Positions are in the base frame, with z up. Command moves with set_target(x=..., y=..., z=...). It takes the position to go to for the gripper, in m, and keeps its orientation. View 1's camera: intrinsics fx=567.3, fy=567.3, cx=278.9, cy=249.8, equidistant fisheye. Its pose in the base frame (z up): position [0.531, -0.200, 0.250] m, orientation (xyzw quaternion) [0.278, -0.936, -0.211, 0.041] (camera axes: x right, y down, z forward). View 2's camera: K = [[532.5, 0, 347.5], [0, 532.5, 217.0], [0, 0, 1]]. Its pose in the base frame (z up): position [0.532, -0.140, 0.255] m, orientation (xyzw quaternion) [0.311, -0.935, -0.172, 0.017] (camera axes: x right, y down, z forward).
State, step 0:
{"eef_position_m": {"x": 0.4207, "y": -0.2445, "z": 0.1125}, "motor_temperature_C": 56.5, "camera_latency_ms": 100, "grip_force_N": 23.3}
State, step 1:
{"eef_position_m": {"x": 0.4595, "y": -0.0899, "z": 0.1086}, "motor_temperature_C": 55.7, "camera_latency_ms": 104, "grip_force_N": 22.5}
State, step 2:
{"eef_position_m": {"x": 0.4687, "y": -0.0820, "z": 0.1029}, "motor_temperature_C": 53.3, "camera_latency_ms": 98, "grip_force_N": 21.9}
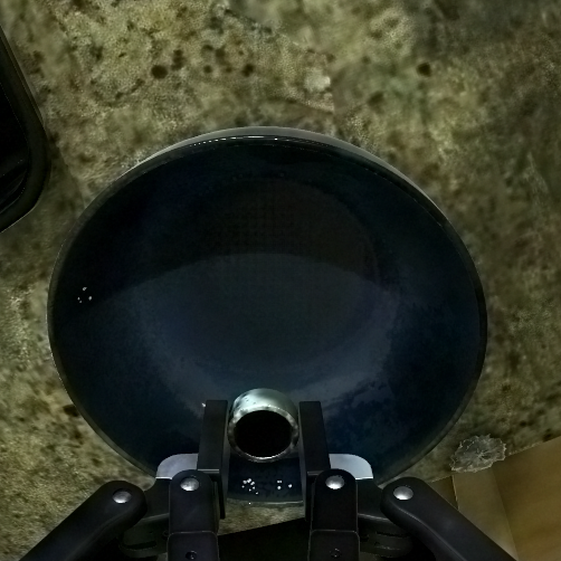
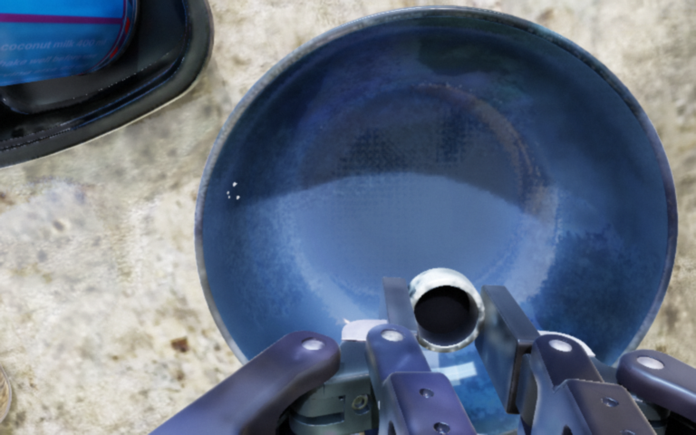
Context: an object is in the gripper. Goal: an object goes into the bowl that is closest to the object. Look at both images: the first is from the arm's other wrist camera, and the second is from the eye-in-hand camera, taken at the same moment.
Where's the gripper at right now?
{"x": 0.4687, "y": -0.0820, "z": 0.1029}
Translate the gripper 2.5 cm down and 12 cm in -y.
set_target(x=0.4687, y=-0.2020, z=0.0779)
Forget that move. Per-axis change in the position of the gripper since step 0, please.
{"x": 0.0480, "y": 0.1625, "z": -0.0096}
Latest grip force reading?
21.9 N
